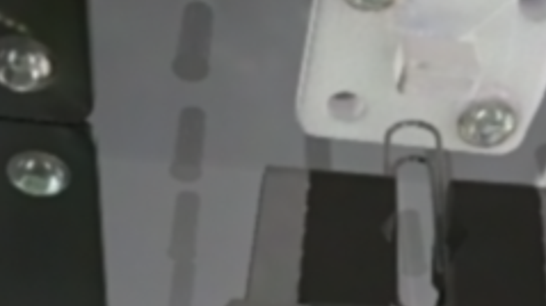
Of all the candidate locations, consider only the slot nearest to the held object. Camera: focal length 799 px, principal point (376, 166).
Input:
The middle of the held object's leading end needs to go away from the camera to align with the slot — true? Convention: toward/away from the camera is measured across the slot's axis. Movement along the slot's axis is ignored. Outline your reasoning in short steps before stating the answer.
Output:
Leading end at (412, 121), slot at (440, 81)
Gap along the axis ≈ 12.7 mm
Pushed straight in, it lands at (404, 62)
Its miss has a component of 25.6 px toward the camera
Scale that way ≈ 5.11 px/mm
Offset = 25.6 / 5.11 = 5.0 mm
Answer: yes
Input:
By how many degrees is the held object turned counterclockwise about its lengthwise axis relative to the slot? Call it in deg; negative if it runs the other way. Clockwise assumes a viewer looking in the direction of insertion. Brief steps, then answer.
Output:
Across its leading end, its midline runs from (391, 121) to (433, 121)
Matched to the slot, that would run from (391, 117) to (433, 124)
So it's rolled about 12° counterclockwise
Answer: 12
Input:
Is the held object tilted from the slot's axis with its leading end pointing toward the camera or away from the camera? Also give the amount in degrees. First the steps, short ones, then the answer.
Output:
If it were straight, the held object would be seen about 44° from end-on
It's seen about 36° from end-on
Its tail end leans 44 - 36 = 8° toward the camera, so its leading end points away from the camera
Answer: away, 8°
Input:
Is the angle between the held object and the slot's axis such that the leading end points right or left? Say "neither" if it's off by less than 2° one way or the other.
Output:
right
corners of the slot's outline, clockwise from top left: (410, 72), (472, 79), (468, 91), (407, 84)
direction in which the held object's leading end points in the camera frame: [0.02, -0.64, 0.77]
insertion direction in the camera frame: [-0.07, -0.73, 0.69]
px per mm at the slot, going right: 6.6
